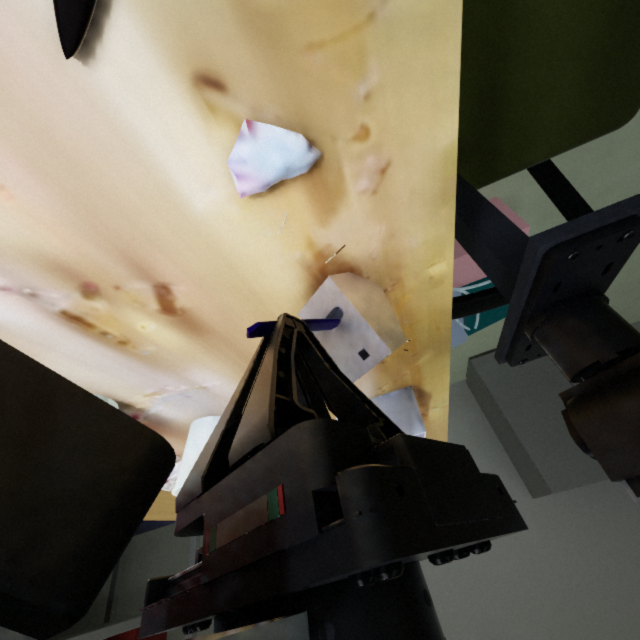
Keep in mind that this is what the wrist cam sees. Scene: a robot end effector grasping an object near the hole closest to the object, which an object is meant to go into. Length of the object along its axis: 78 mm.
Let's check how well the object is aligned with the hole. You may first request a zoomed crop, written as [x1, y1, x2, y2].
[280, 290, 380, 390]
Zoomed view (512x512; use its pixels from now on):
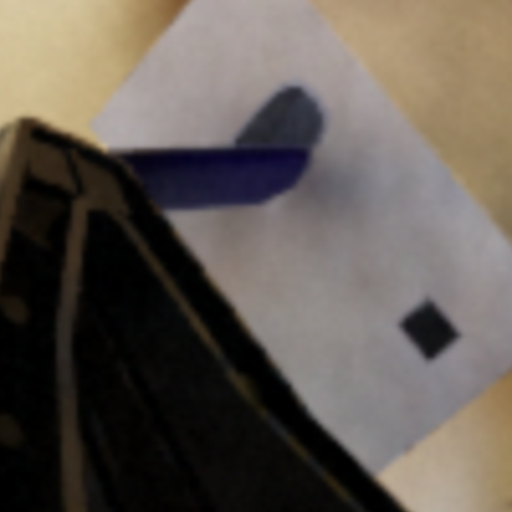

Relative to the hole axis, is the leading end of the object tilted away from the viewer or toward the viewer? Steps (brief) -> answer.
Leading end at x=292, y=173
30 mm back along its center line: x=160, y=183
If it were straight, that would be at x=155, y=232
The difference has a component of 19.7 px toward the viewer
At about 6.58 px/mm, that's 19.7 / 6.58 = 3.0 mm
Its tail end leans asin(3.0 / 30) = 6° that way, so its leading end points away from the viewer
=> Away

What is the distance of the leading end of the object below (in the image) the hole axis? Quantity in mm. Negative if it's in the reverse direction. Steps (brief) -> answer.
Leading end at x=292, y=173, hole at x=275, y=139
Gap along the axis ≈ 0.2 mm
Pushed straight in, it lands at x=293, y=173
Its miss has a component of 38.4 px toward the bottom of the picture
Scale that way ≈ 7.57 px/mm
Offset = 38.4 / 7.57 = 5.1 mm
=> 5.1

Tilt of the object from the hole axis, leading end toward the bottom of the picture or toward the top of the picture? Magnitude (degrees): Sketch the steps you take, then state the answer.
Leading end at x=292, y=173
30 mm back along its center line: x=160, y=183
If it were straight, that would be at x=155, y=232
The difference has a component of 44.0 px toward the top of the picture
At about 8.65 px/mm, that's 44.0 / 8.65 = 5.1 mm
Its tail end leans asin(5.1 / 30) = 10° that way, so its leading end points toward the bottom of the picture
=> Down, 10°
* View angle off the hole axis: 35°
